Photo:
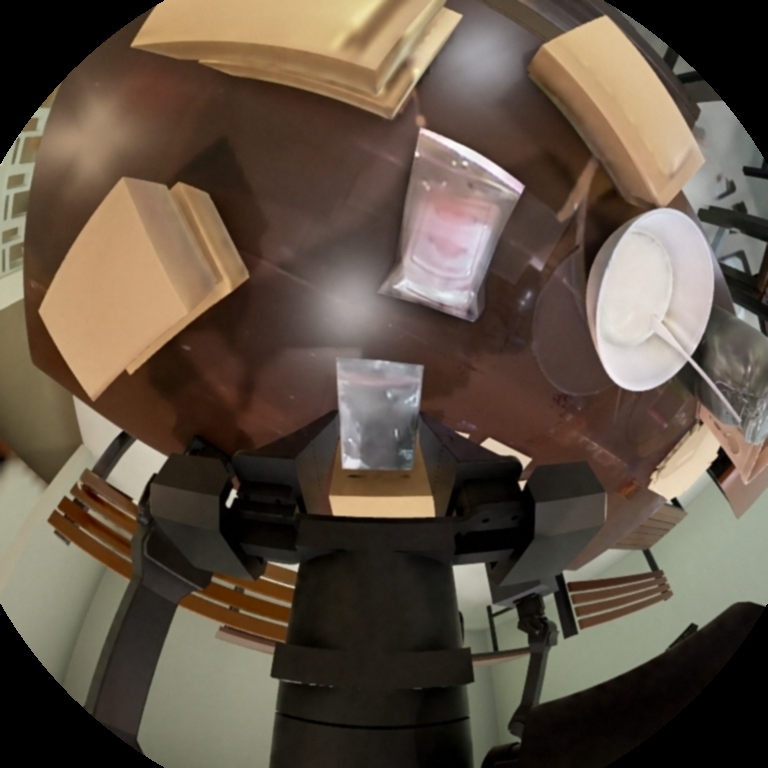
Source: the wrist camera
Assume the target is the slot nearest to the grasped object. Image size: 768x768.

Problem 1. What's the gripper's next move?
Swing the grasped object's rear end 8° nearer to the camera, pivoting on its leading end. Shift the grasped object 16.3 mm further from the camera. Then push it straight in.
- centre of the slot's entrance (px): (378, 476)
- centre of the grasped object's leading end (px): (377, 469)
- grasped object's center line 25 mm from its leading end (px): (377, 439)
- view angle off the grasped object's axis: 50°
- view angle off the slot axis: 41°
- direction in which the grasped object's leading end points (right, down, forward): [-0.01, 0.92, 0.40]
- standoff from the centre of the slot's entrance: 26.0 mm
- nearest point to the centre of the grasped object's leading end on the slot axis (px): (377, 453)
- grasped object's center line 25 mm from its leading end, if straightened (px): (376, 443)
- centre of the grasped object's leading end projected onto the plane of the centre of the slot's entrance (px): (378, 493)
